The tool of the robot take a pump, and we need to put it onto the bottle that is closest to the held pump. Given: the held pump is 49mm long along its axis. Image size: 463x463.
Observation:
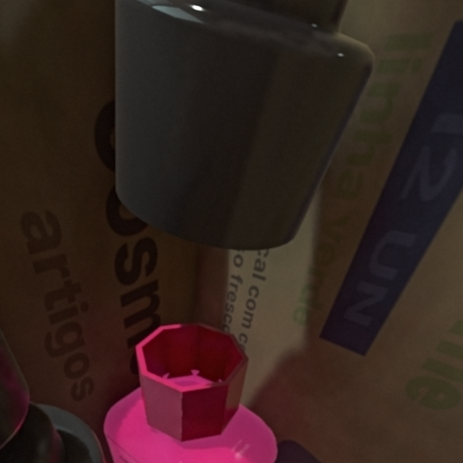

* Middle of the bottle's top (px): (191, 352)
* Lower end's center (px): (210, 200)
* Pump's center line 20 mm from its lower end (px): (245, 40)
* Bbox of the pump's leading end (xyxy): [116, 163, 298, 250]
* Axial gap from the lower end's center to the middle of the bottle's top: 33 mm
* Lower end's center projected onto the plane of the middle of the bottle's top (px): (200, 345)

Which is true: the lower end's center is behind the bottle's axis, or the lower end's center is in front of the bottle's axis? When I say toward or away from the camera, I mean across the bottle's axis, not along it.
Behind

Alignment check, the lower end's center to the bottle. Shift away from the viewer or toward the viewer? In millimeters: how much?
Toward, 3 mm

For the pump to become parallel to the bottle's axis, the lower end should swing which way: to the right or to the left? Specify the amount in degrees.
Right, 10°

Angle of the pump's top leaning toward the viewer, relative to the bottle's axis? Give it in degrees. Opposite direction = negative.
7
